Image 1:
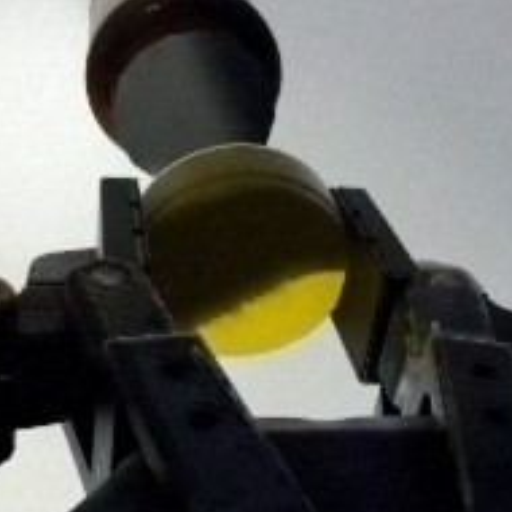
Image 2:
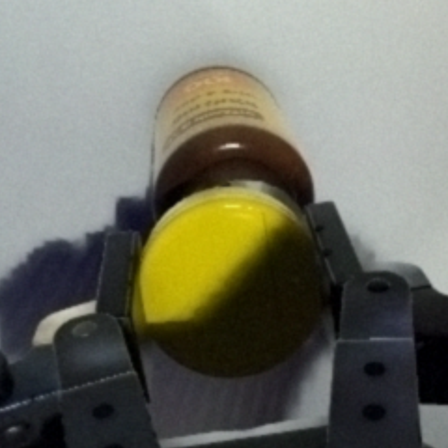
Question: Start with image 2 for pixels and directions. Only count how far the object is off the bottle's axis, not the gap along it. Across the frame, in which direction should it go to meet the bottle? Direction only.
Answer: right

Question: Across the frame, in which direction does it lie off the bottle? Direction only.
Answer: left

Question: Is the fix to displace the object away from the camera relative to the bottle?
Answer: Yes

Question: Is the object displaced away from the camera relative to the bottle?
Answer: No

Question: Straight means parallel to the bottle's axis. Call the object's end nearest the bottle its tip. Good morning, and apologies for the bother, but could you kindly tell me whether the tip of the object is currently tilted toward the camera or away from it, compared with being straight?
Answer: Away

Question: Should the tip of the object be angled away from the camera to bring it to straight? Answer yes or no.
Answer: no
